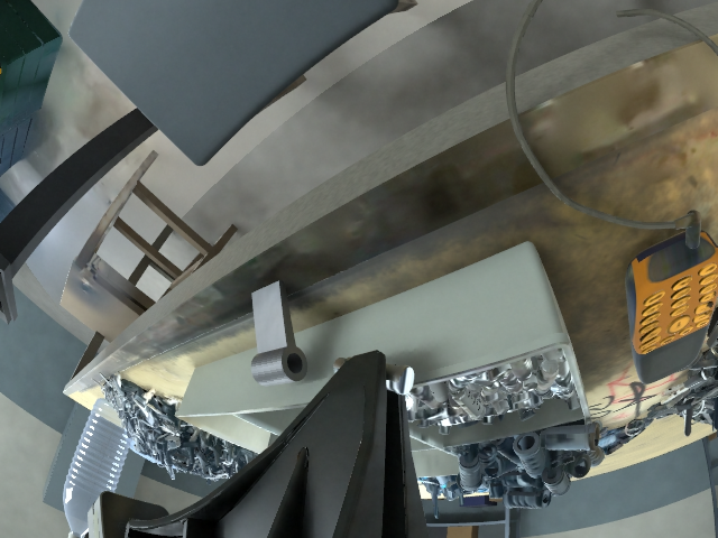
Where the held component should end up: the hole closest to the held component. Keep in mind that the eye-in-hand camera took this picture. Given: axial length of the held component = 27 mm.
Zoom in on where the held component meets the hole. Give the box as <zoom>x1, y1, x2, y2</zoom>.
<zoom>260, 280, 440, 460</zoom>
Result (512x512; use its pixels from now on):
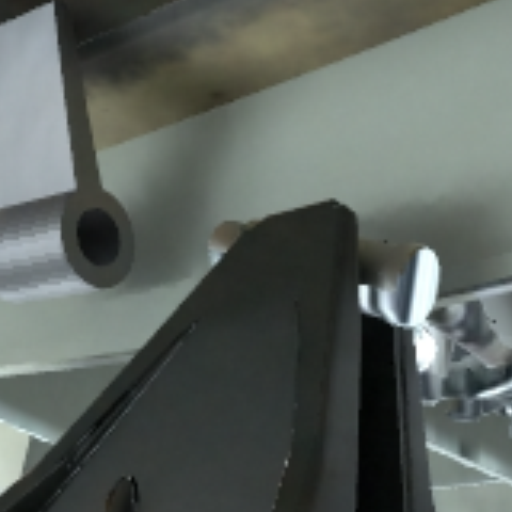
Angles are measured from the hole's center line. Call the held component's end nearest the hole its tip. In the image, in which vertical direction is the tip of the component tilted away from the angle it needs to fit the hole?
Up
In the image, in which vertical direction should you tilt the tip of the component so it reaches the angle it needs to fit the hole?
Down
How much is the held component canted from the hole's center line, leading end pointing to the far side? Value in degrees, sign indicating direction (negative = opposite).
7
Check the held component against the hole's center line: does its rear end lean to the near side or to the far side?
Near side
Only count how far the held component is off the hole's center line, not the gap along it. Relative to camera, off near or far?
Near
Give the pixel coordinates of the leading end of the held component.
(223, 245)
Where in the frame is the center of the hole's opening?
(98, 237)
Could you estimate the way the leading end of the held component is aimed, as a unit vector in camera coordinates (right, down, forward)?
[-0.78, 0.02, 0.63]
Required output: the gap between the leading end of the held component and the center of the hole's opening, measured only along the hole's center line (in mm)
26.8 mm
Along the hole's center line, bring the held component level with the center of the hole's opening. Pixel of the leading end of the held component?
(70, 274)
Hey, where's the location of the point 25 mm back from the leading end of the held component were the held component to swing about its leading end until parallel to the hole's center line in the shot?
(409, 205)
